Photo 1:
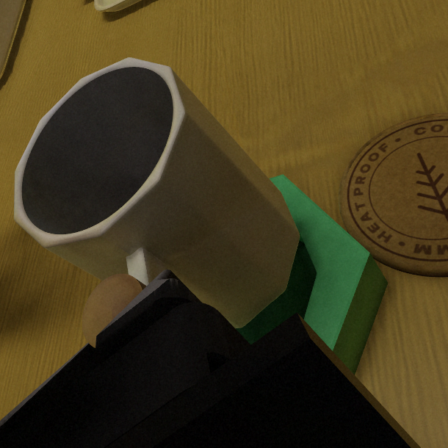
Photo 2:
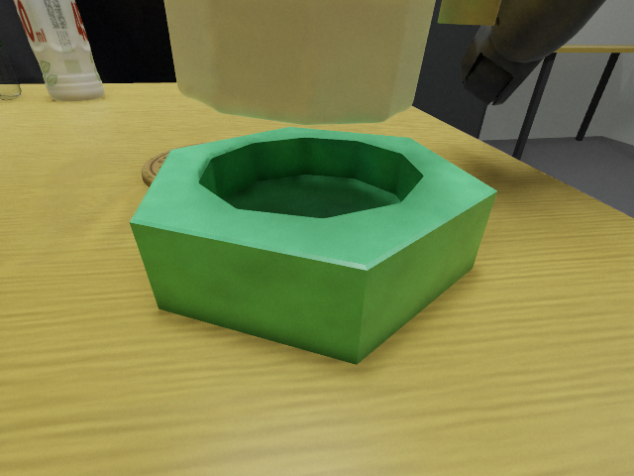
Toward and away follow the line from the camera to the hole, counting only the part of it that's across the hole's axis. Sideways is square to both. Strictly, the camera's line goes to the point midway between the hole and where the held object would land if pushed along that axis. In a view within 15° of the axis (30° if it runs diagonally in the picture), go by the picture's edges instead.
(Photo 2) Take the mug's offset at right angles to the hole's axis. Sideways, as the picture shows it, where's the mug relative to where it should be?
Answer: Too far left
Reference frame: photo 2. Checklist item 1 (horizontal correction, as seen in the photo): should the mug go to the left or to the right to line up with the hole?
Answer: Right
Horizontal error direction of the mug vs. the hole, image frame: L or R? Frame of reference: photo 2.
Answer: L
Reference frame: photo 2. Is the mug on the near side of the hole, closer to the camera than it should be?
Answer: No
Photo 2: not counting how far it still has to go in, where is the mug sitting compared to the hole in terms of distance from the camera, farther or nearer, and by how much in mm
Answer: farther, 4.5 mm
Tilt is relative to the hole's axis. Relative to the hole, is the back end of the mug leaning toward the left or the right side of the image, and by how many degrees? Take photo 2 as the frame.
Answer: Toward the right side, 4 degrees
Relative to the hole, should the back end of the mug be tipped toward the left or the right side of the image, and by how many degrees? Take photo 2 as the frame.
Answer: Toward the left side, 4 degrees
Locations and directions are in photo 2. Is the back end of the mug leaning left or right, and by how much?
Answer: Right, 4°
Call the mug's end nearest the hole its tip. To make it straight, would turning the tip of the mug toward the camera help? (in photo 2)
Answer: Yes
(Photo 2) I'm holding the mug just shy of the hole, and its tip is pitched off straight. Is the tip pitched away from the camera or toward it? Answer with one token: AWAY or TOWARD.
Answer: AWAY
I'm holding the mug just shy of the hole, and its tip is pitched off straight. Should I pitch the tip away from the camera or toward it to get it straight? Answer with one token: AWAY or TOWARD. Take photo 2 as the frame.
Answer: TOWARD
